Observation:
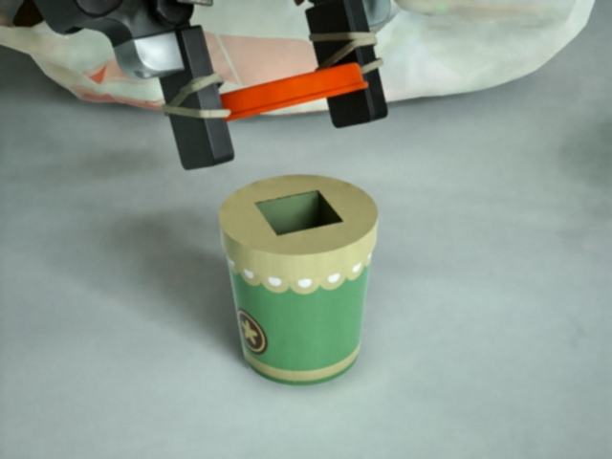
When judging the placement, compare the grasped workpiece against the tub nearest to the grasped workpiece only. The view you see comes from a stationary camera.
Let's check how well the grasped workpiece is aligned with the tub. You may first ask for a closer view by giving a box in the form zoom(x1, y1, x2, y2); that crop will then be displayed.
zoom(100, 0, 420, 320)
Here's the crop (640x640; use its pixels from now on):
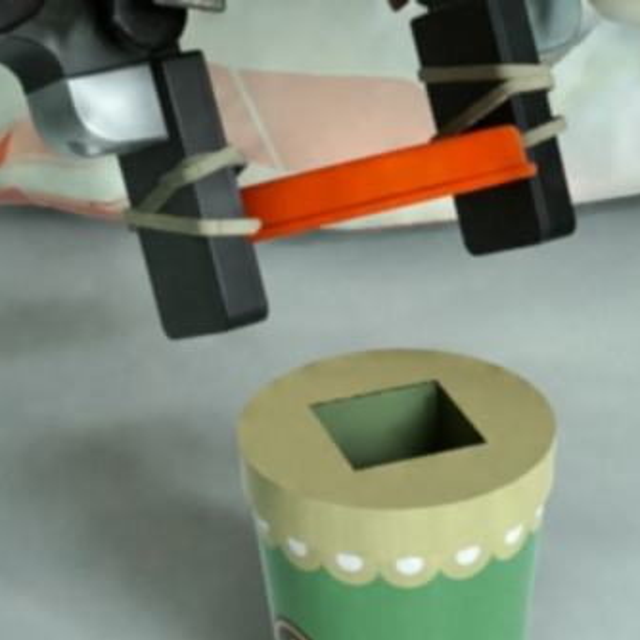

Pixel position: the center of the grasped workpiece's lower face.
(362,215)

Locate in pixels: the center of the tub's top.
(396,423)

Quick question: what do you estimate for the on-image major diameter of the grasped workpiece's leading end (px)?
358

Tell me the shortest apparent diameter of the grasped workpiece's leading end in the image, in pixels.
4

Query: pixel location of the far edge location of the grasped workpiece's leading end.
(378,210)

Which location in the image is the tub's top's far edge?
(393,348)

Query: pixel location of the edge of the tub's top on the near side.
(399,510)

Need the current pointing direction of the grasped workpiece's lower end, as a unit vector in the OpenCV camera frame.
[0.23, 0.96, 0.13]

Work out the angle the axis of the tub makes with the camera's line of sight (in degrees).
59.7

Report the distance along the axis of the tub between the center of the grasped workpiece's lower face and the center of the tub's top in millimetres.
27 mm

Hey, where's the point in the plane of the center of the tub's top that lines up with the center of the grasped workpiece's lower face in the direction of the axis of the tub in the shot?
(367,377)

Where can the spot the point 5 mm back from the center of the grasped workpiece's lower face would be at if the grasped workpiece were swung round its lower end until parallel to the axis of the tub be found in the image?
(361,183)

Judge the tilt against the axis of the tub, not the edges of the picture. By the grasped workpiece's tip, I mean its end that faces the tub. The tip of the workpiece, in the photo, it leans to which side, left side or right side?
right

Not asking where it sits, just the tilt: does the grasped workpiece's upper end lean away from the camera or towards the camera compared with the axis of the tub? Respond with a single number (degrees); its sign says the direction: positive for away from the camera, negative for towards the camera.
24.1

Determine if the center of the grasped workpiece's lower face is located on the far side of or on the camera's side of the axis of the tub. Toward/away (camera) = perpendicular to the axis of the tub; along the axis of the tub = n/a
Far side

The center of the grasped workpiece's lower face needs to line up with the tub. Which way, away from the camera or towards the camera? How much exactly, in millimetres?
14 mm towards
